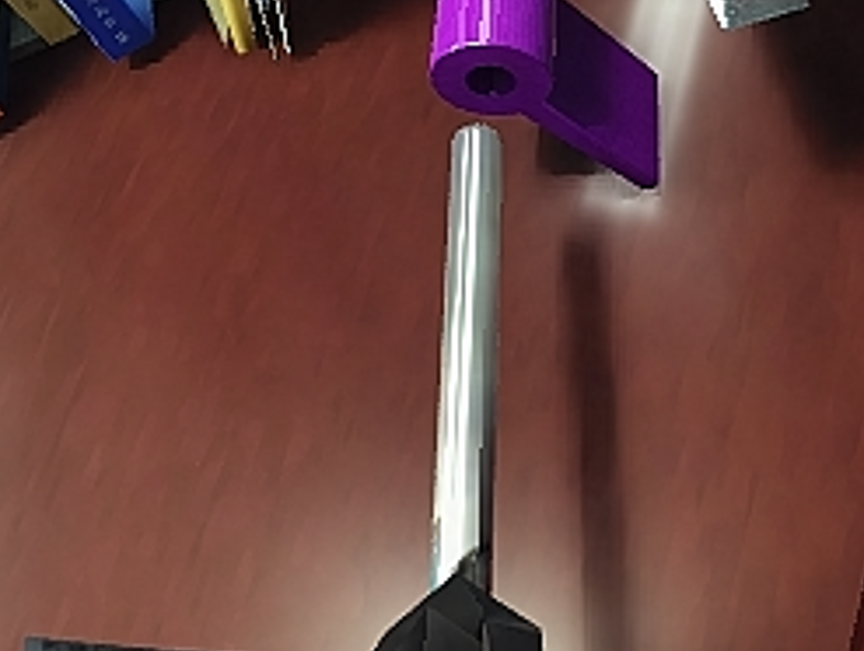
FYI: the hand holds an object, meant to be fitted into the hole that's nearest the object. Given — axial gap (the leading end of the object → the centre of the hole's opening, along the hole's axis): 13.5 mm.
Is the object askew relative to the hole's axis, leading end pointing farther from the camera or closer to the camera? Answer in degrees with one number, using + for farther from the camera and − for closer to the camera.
8
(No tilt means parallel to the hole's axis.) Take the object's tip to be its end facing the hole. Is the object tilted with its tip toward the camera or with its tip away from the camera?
It's tilted 8° with its tip away from the camera.
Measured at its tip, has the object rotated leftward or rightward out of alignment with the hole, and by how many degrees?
Leftward, 3°
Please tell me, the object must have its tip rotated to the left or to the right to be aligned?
To the right.
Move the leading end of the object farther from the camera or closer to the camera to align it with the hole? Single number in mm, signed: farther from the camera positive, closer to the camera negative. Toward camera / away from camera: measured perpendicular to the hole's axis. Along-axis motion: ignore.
0
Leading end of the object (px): (477, 133)
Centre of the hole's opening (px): (491, 81)
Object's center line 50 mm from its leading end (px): (470, 347)
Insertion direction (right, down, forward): [0.10, -0.91, 0.41]
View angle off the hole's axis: 54 deg
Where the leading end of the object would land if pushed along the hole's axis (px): (482, 80)
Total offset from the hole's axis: 2 mm
